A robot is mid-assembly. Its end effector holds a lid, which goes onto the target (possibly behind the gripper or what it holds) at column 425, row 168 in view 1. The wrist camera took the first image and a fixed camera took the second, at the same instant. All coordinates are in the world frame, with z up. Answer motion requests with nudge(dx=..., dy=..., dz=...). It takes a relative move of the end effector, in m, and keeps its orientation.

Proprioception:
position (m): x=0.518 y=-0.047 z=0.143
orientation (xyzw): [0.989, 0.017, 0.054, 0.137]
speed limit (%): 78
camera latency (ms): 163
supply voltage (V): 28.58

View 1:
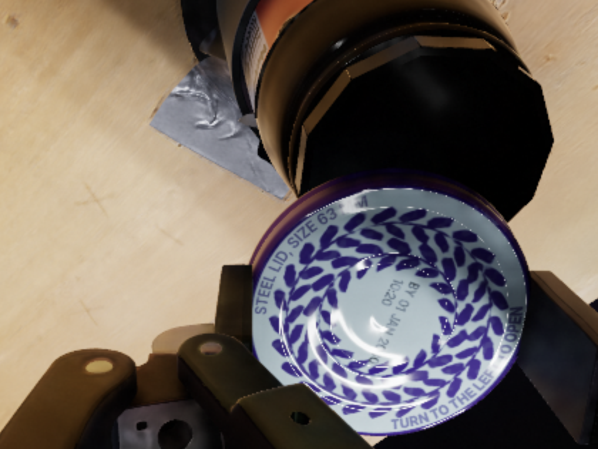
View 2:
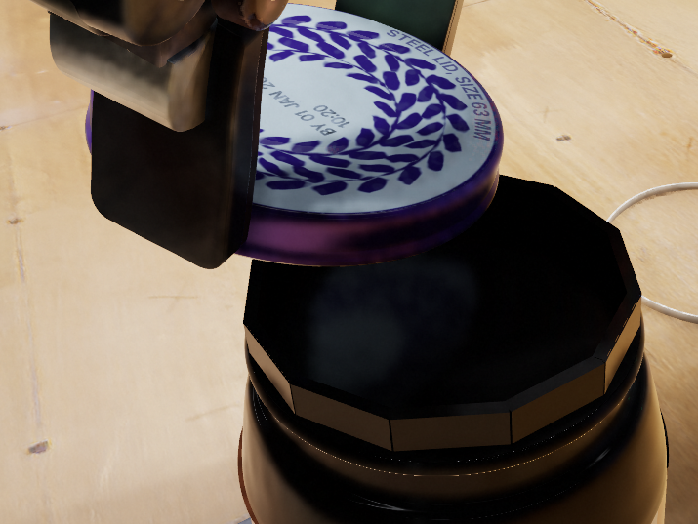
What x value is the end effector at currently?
0.518

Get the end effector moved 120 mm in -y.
nudge(dx=0.000, dy=-0.120, dz=0.000)
